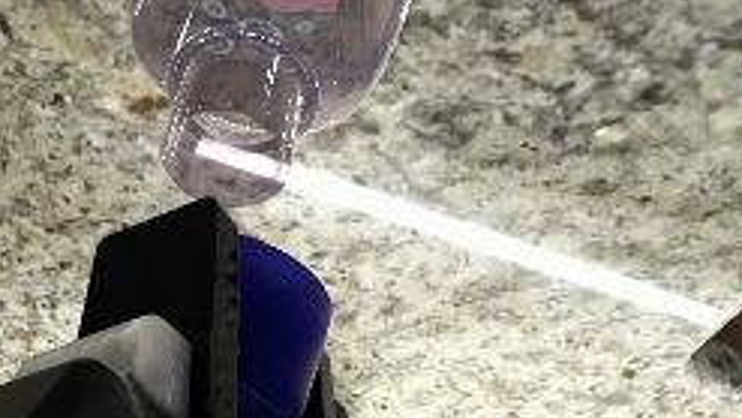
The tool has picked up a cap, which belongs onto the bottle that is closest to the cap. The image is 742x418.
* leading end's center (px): (243, 287)
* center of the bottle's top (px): (225, 157)
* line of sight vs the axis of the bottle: 41 deg
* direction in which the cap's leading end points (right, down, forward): [0.31, -0.67, 0.68]
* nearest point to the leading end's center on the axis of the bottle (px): (199, 258)

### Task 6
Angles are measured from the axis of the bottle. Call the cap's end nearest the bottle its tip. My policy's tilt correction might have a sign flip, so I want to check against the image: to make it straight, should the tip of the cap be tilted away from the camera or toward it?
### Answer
The tip should be tilted away from the camera.

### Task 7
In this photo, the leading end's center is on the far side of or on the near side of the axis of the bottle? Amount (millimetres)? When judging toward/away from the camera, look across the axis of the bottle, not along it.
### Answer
far side, 4.4 mm

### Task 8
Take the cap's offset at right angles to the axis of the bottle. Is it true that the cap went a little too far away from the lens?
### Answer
Yes

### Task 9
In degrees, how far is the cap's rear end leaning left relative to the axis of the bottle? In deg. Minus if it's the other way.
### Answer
8
